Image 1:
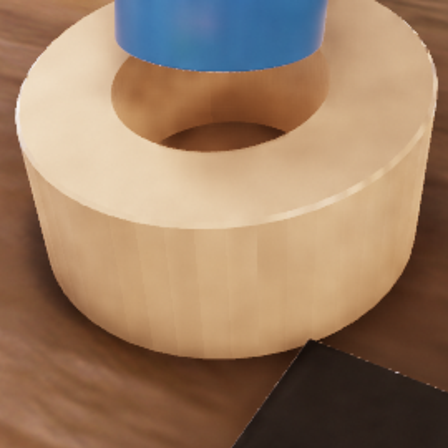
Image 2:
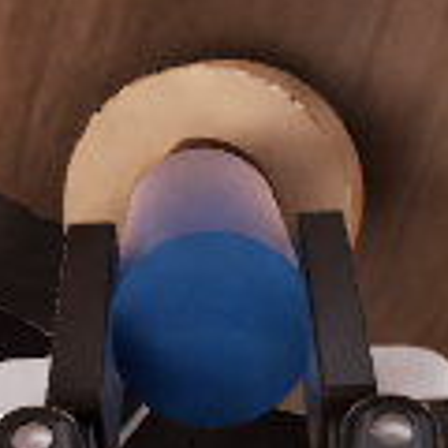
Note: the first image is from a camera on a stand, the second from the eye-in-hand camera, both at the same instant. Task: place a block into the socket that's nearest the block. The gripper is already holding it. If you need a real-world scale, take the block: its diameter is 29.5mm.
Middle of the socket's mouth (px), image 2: (201, 215)
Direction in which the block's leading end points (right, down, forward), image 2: [0.01, -0.21, 0.98]
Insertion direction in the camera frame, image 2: [0.28, -0.14, 0.95]
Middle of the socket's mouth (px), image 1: (218, 81)
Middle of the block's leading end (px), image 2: (202, 221)

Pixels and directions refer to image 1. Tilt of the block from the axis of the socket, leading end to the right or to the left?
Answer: Left

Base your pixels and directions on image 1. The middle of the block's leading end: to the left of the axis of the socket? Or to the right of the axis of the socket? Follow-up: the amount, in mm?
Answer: 0 mm

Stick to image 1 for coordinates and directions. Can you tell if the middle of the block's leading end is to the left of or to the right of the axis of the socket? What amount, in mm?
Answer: 0 mm

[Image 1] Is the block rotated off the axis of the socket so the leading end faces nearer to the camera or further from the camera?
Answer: Nearer

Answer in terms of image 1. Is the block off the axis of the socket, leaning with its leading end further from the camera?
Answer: No
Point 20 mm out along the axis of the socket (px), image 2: (175, 236)
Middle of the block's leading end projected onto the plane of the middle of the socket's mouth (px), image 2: (210, 215)
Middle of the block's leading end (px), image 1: (217, 36)
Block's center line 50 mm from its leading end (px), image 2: (210, 310)
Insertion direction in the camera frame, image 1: [0.15, 0.63, 0.77]

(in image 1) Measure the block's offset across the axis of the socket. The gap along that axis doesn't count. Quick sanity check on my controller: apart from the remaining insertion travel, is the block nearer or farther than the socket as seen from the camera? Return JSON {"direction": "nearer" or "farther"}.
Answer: {"direction": "farther"}

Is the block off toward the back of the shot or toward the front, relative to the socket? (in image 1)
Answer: Toward the back
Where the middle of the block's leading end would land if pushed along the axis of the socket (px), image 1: (219, 74)
